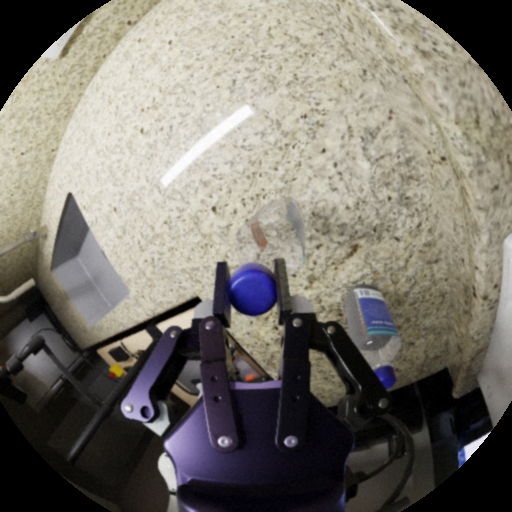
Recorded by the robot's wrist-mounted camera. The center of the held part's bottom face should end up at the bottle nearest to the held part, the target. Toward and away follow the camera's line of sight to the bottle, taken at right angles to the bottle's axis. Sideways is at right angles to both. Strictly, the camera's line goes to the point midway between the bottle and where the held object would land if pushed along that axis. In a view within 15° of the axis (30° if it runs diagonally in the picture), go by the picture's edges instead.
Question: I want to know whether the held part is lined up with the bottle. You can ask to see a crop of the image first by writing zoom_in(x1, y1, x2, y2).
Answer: zoom_in(210, 230, 310, 330)
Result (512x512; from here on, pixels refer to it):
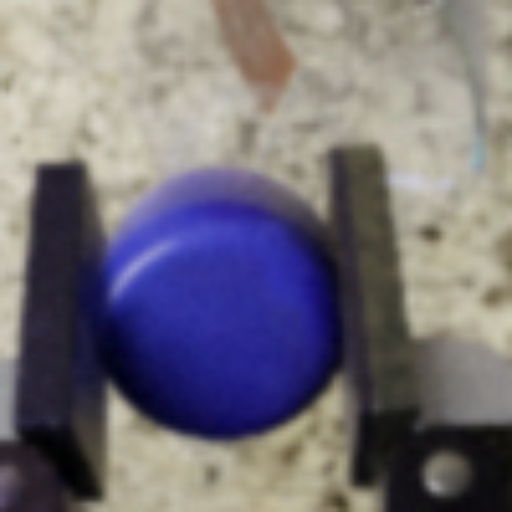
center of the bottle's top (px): [262, 190]
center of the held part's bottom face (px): [222, 278]
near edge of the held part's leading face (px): [264, 173]
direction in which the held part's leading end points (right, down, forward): [0.00, -0.23, 0.97]
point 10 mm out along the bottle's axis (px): [248, 222]
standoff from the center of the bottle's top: 2.59 cm
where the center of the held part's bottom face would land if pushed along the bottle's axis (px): [263, 187]
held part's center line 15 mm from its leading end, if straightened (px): [191, 345]
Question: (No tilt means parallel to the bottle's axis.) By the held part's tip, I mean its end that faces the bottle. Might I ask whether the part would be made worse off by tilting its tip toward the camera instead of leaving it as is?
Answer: No
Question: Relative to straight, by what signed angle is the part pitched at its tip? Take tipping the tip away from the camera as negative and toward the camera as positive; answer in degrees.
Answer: -16°
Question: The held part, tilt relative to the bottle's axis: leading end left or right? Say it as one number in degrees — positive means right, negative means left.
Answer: -8
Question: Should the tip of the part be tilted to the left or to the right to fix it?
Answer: The tip should be tilted to the right.
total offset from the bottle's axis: 0.04 cm
